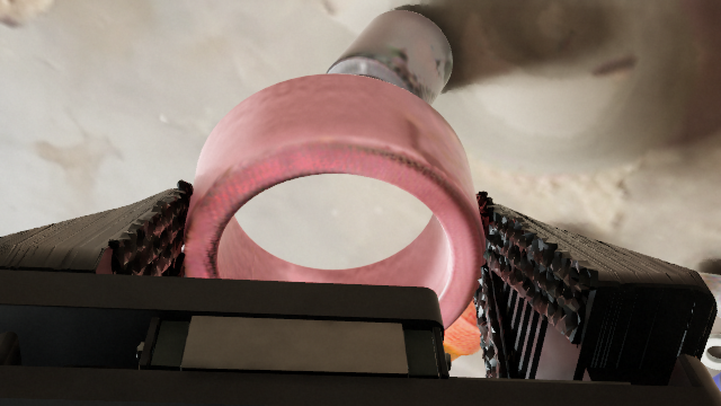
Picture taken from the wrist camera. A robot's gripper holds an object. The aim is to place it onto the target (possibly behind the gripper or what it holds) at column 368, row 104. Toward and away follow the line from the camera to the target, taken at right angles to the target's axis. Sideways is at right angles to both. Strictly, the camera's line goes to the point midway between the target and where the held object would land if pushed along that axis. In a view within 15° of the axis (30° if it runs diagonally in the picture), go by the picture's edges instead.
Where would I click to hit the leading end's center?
(333, 191)
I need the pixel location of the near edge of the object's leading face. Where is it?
(400, 85)
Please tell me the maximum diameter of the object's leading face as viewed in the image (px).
274 px
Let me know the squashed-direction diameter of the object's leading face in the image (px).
217 px
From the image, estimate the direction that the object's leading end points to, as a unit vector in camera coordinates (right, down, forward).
[-0.03, -0.63, 0.78]
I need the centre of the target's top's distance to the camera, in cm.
22.2 cm
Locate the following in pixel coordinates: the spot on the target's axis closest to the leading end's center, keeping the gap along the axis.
(338, 142)
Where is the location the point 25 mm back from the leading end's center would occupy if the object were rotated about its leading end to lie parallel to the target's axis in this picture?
(289, 251)
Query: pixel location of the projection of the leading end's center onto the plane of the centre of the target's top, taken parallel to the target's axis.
(362, 152)
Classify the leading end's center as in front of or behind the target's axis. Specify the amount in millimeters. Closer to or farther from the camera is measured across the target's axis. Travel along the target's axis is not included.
Behind, 14.2 mm
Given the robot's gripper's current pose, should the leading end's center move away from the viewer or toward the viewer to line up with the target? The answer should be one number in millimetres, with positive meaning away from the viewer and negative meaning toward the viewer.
-14.2
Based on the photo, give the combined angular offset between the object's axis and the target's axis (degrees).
25°
